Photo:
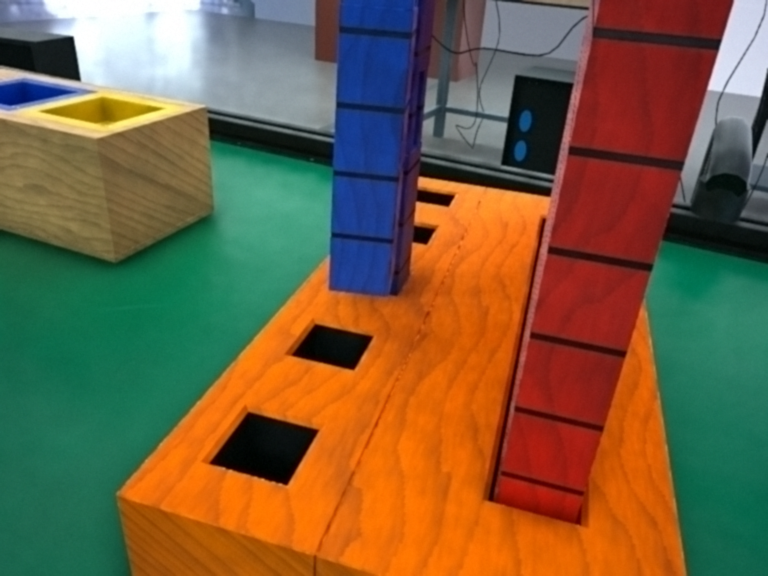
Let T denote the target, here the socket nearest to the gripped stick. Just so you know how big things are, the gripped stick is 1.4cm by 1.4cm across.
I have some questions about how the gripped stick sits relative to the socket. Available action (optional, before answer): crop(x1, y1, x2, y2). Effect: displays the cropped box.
crop(70, 0, 530, 460)
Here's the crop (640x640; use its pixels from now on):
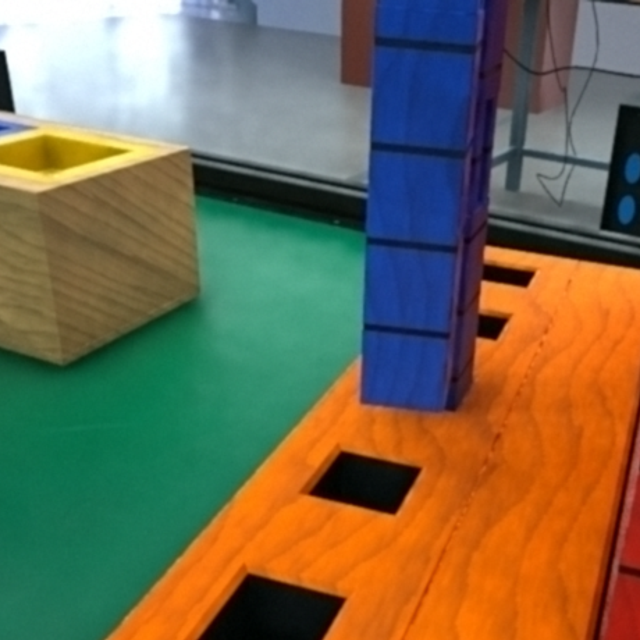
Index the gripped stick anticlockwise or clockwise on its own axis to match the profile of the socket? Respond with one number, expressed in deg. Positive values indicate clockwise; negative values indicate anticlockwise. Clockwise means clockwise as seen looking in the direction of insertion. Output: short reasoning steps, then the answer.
Across its leading end, its midline runs from (366, 386) to (446, 396)
Matched to the socket, that would run from (368, 383) to (445, 399)
So it's rolled about 10° anticlockwise
Answer: 10
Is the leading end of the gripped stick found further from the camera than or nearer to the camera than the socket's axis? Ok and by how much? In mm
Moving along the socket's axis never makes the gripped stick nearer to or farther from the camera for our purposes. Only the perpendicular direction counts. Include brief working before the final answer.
Leading end at (406, 391), socket at (366, 476)
Gap along the axis ≈ 12.5 mm
Pushed straight in, it lands at (403, 452)
Its miss has a component of 25.6 px further from the camera
Scale that way ≈ 3.14 px/mm
Offset = 25.6 / 3.14 = 8.2 mm
Answer: 8.2 mm further
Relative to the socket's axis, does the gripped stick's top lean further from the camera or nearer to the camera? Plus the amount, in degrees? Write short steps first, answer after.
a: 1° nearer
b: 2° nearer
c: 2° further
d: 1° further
If it were straight, the gripped stick would be seen about 62° from end-on
It's seen about 64° from end-on
Its top leans 64 - 62 = 2° further from the camera, so its leading end points nearer to the camera
Answer: c
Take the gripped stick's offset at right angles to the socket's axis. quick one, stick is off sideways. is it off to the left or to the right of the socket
to the right
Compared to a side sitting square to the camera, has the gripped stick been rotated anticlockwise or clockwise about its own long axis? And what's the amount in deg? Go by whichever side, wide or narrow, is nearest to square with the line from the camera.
6° clockwise
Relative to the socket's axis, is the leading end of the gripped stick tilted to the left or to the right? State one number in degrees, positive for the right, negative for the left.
-1
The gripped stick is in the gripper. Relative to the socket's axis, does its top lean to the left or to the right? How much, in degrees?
1° right
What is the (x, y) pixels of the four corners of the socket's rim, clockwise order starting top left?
(340, 443), (426, 462), (396, 514), (302, 492)
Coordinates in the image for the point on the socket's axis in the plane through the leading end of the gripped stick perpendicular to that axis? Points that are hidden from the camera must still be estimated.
(368, 413)
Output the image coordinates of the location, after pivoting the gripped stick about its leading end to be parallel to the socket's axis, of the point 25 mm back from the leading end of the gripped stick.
(414, 252)
